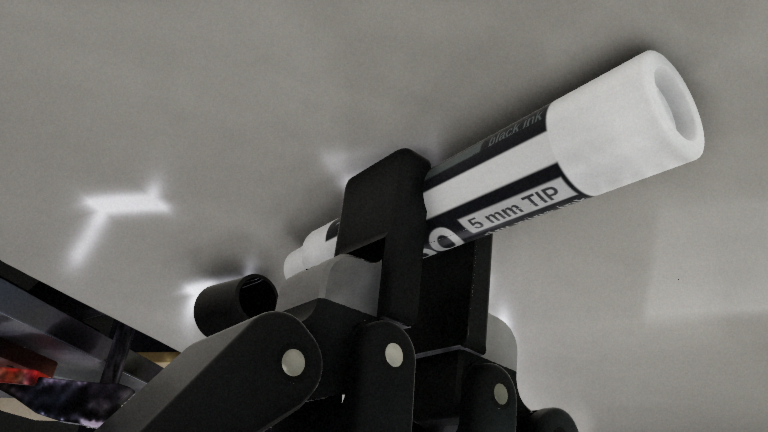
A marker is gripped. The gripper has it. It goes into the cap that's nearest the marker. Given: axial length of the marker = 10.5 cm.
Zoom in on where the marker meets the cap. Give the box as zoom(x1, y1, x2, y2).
zoom(230, 210, 390, 370)
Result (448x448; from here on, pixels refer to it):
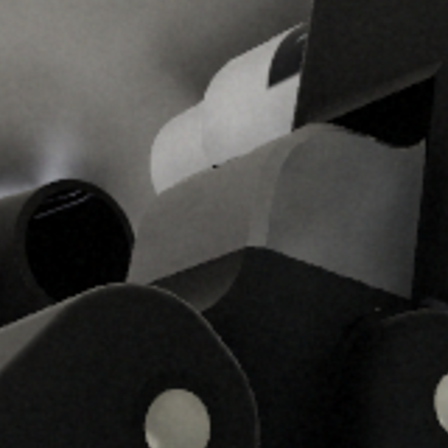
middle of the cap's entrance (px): [78, 248]
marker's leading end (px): [202, 171]
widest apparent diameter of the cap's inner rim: 122 px
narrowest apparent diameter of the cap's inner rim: 102 px
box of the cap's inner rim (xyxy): [25, 189, 129, 309]
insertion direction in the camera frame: [-0.70, 0.30, 0.65]
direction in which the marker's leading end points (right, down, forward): [-0.65, 0.31, 0.70]
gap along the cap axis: 23.7 mm
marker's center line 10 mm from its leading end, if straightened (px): [266, 146]
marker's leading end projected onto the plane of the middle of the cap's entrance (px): [70, 222]

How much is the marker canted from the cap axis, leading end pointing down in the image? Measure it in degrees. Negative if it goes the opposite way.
2

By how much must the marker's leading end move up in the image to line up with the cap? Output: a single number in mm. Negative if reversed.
-2.9

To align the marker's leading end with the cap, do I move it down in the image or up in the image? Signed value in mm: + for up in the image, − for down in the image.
-2.9
